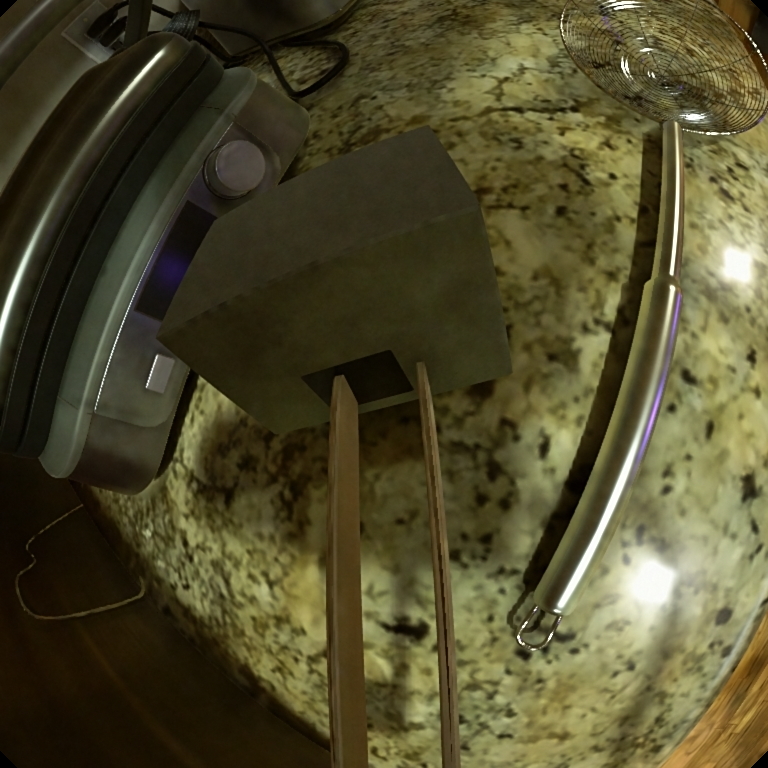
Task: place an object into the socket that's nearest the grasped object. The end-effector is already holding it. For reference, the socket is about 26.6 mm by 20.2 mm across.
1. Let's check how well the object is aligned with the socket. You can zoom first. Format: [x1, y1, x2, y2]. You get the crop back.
[50, 260, 470, 680]
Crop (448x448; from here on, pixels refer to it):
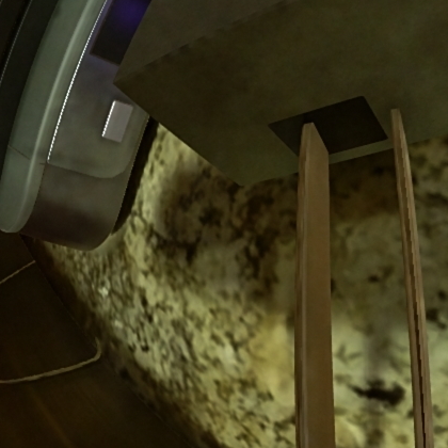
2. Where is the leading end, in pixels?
(356, 132)
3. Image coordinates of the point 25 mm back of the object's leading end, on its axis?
(360, 220)
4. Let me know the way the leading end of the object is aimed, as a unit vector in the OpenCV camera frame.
[-0.03, -0.80, 0.59]
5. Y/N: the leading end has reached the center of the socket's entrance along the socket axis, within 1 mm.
yes
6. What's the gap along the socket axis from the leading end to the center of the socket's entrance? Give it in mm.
0.8 mm
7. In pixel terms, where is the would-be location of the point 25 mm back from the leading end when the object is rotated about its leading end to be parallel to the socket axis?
(363, 221)
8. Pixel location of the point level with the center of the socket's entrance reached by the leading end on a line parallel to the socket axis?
(356, 129)
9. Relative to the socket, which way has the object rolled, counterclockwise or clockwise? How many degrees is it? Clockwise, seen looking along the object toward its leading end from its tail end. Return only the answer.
9 degrees clockwise
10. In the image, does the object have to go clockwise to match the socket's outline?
No.
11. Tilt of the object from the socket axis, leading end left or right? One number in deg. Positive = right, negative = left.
1
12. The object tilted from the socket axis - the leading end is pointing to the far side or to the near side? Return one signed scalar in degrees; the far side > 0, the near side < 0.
1
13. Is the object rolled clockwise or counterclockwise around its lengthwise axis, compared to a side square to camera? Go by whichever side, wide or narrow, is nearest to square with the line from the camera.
counterclockwise
